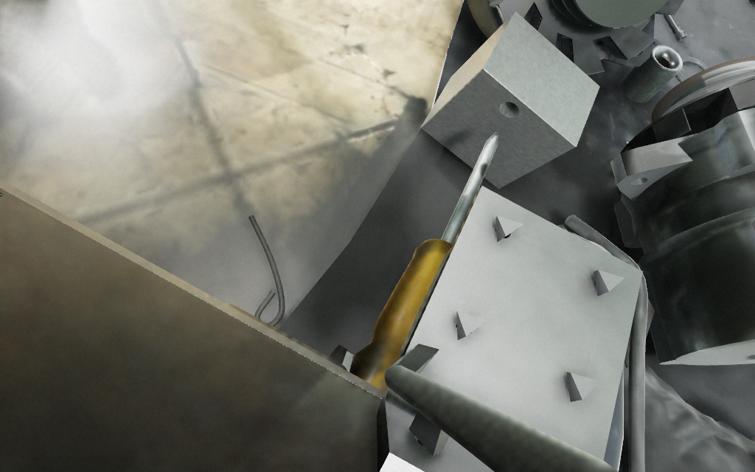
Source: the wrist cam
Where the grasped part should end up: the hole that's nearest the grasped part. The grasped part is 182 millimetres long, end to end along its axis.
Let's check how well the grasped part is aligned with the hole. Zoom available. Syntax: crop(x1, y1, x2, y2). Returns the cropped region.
crop(440, 50, 560, 170)
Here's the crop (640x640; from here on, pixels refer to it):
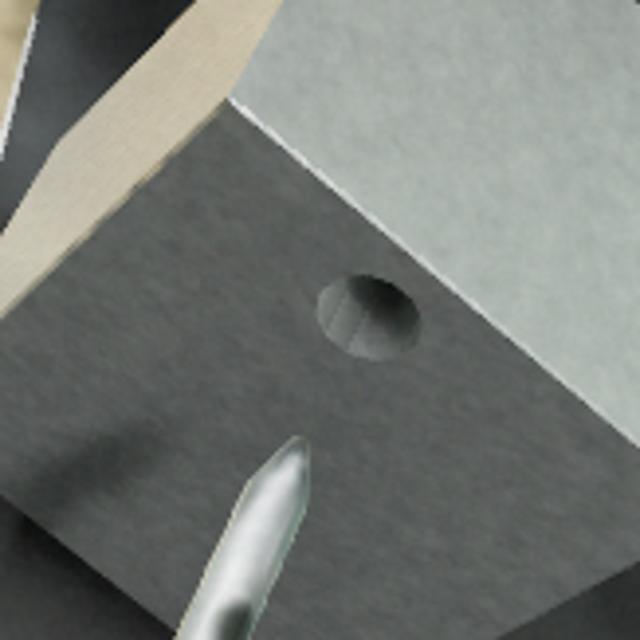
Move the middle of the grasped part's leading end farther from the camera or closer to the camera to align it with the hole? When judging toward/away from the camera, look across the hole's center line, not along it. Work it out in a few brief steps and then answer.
Leading end at [300, 444], hole at [368, 318]
Gap along the axis ≈ 21.3 mm
Pushed straight in, it lands at [371, 301]
Its miss has a component of 16.2 px closer to the camera
Scale that way ≈ 7.27 px/mm
Offset = 16.2 / 7.27 = 2.2 mm
So: Farther
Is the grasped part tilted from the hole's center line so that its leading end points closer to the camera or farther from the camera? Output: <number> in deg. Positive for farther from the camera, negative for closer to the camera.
9
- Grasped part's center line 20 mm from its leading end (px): [243, 568]
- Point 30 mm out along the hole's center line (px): [267, 520]
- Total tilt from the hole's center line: 9°
